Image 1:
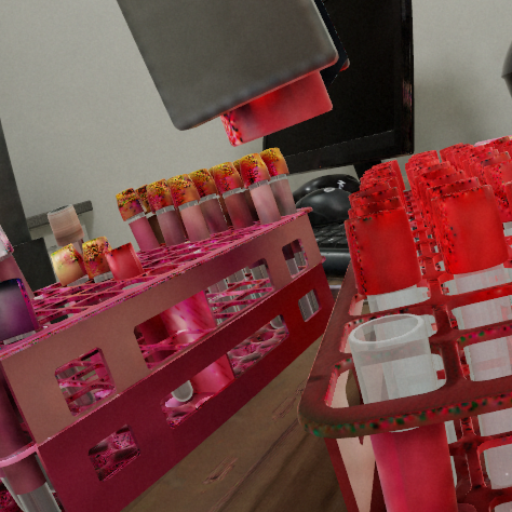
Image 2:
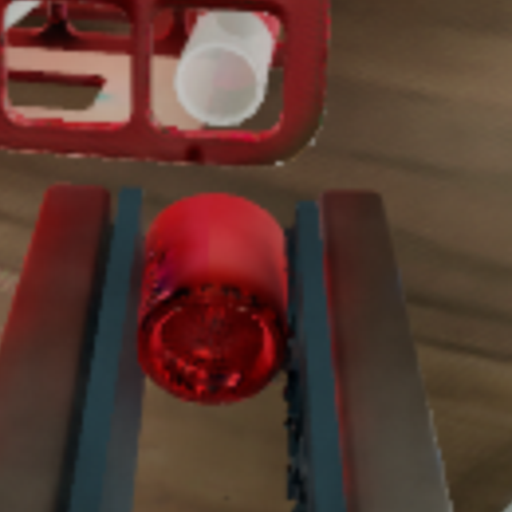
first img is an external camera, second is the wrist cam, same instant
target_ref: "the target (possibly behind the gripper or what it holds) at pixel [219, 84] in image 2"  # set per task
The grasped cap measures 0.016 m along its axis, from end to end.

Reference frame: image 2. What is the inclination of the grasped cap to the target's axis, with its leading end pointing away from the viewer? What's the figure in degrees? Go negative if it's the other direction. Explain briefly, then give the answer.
If it were straight, the grasped cap would be seen about 29° from end-on
It's seen about 34° from end-on
Its rear end leans 34 - 29 = 5° away from the viewer, so its leading end points toward the viewer
So: -5
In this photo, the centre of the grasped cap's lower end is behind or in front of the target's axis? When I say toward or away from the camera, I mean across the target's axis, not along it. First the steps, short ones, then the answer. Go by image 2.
Image 2: leading end at (215, 252), target at (219, 84)
Image 1: leading end at (282, 128), target at (385, 327)
Let g be the gap along the axis, d the offset away from image 2's camera, and s the offset to the right in image 2
s ≈ 4.3 mm
In image 2 it looks 16.5 mm out along the axis: 0.36 g + 0.93 d - 0.04 s = 16.5
In image 1 it looks 28.3 mm out along the axis: 0.94 g + 0.1 d - 0.32 s = 28.3
Solving: g = 30.9 mm, d = 6.0 mm
So: behind
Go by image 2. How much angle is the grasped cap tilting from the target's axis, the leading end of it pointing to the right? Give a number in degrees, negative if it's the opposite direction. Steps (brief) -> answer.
Leading end at (215, 252)
10 mm back along its center line: (213, 310)
If it were straight, that would be at (204, 302)
The difference has a component of 11.0 px to the right
At about 10.74 px/mm, that's 11.0 / 10.74 = 1.0 mm
Its rear end leans asin(1.0 / 10) = 6° that way, so its leading end points to the left
So: -6
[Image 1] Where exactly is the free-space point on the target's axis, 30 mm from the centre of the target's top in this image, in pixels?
(335, 121)
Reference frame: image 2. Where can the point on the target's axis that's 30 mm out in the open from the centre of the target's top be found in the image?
(188, 187)
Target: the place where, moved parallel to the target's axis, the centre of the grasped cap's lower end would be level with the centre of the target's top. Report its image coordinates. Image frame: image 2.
(241, 136)
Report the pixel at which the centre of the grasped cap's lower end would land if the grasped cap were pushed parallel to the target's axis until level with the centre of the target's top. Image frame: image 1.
(338, 344)
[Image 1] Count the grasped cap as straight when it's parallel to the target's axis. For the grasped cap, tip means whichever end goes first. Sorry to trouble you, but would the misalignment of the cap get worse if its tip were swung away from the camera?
Yes
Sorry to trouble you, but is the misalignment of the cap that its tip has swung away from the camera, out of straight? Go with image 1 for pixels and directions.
Yes
